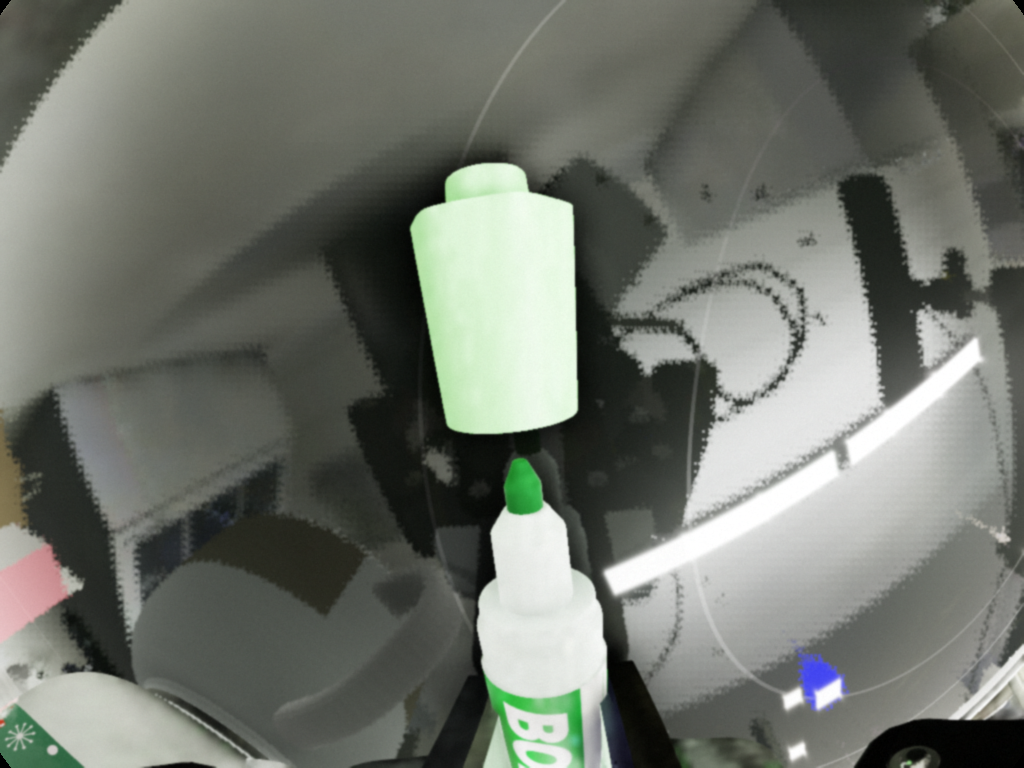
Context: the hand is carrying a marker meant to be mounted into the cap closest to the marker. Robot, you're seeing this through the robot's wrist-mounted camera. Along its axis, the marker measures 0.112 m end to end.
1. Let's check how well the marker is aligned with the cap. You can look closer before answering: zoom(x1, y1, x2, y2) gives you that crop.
zoom(360, 370, 700, 710)
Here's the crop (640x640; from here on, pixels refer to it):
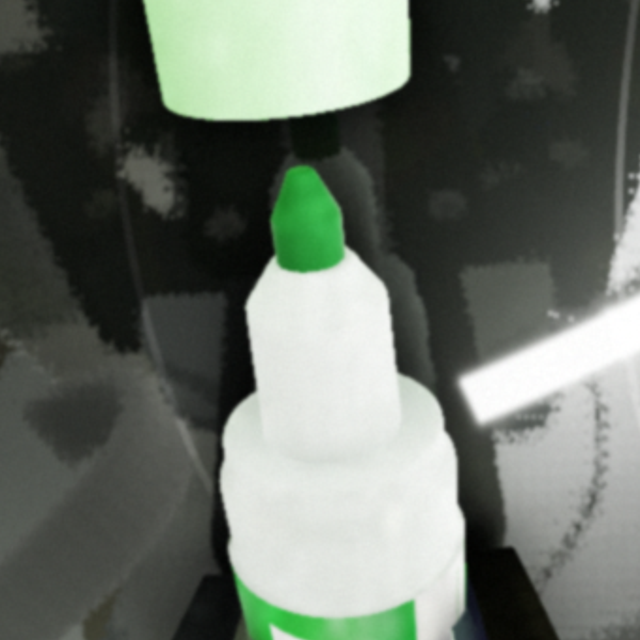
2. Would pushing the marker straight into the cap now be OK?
Yes. It's lined up and straight, so guide it straight in.
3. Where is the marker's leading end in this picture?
[299, 169]
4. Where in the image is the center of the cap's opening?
[286, 86]
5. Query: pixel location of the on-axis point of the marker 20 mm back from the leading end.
[333, 432]
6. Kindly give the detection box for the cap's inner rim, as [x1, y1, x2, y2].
[175, 61, 398, 116]
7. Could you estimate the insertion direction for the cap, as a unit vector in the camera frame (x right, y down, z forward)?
[-0.11, -0.98, -0.15]
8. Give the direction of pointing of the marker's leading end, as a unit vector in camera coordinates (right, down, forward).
[-0.12, -0.98, -0.14]
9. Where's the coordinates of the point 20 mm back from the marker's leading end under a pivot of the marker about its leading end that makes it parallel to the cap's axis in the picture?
[330, 432]
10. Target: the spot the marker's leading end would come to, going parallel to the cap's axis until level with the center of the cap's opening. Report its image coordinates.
[291, 91]
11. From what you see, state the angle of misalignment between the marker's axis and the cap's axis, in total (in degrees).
1
